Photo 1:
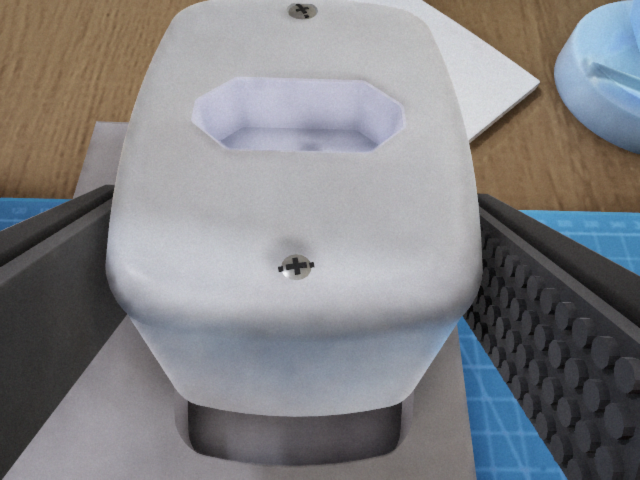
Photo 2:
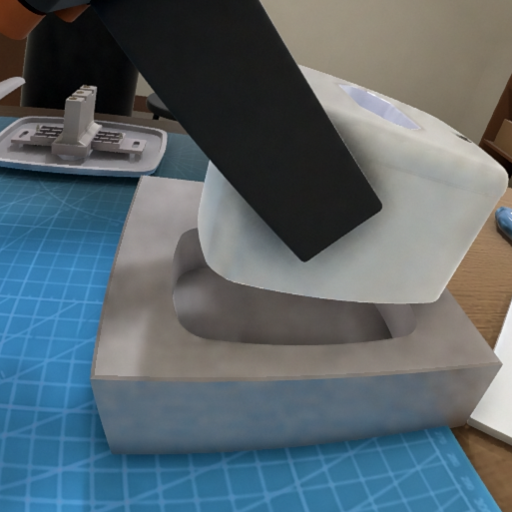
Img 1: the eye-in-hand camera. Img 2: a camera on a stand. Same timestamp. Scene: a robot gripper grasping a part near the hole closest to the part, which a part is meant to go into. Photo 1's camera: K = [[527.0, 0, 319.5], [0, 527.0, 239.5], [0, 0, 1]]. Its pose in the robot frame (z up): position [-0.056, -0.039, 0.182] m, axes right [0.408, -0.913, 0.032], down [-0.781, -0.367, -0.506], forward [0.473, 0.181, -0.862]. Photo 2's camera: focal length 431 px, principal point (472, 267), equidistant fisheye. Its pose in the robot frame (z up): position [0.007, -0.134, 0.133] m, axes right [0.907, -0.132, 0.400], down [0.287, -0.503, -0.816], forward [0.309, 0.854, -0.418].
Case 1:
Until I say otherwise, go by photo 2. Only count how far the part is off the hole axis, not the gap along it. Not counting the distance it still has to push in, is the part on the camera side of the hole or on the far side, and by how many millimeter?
On the far side, 1.5 mm.
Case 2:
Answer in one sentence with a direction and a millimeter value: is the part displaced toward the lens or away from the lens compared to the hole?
It is displaced 1.5 mm away from the lens.
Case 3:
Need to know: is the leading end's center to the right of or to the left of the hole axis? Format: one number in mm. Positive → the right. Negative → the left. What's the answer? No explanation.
+5.2
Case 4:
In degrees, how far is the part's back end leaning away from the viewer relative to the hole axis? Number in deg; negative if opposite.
+1
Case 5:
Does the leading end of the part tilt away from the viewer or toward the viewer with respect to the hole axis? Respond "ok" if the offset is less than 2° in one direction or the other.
ok
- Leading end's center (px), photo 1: (298, 258)
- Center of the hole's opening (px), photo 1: (296, 302)
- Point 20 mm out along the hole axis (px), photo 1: (296, 268)
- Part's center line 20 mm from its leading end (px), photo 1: (298, 208)
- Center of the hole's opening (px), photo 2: (293, 278)
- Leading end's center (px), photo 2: (318, 242)
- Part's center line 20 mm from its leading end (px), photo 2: (340, 187)
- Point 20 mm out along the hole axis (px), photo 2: (306, 226)
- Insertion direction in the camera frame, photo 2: [-0.40, 0.82, 0.42]
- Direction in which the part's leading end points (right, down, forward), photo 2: [-0.47, 0.80, 0.37]
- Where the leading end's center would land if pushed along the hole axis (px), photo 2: (308, 280)
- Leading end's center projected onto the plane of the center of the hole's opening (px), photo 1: (298, 284)
